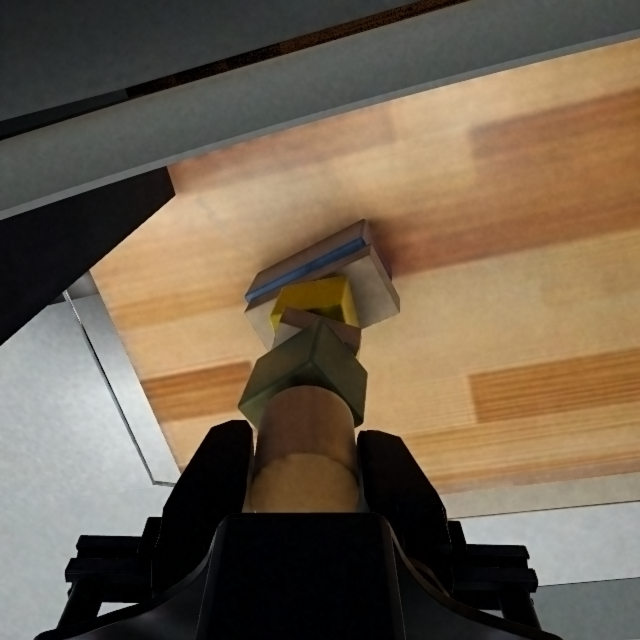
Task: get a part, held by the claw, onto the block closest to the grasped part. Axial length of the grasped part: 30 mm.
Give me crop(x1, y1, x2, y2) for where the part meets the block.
crop(180, 310, 440, 570)
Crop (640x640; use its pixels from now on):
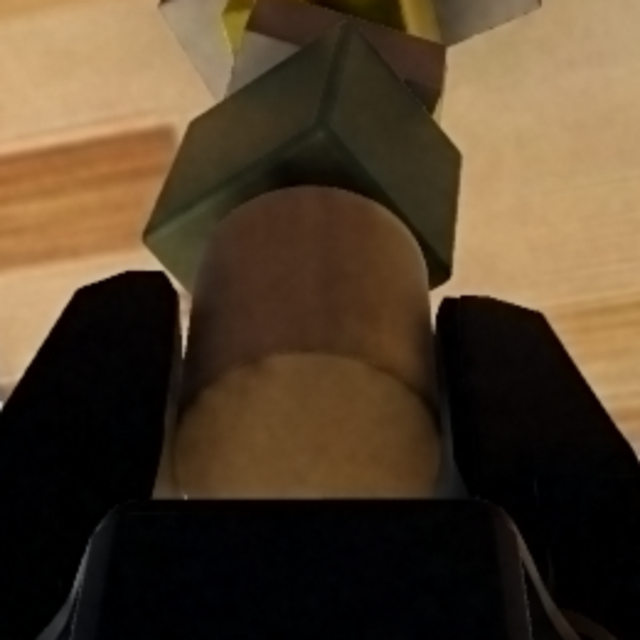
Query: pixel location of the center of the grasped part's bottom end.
(311, 281)
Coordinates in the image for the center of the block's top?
(294, 261)
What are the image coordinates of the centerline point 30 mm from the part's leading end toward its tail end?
(308, 455)
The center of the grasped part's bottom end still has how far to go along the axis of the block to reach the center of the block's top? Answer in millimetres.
7.0 mm
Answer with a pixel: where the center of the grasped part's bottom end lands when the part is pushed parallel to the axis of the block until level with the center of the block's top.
(319, 248)
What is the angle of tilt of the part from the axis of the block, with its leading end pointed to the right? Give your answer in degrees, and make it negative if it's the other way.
-7
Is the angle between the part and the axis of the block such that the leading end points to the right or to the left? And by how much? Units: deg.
Left, 7 deg
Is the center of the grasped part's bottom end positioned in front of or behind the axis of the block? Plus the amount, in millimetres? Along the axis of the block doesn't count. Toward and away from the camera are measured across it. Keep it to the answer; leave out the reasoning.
In front, 2.7 mm
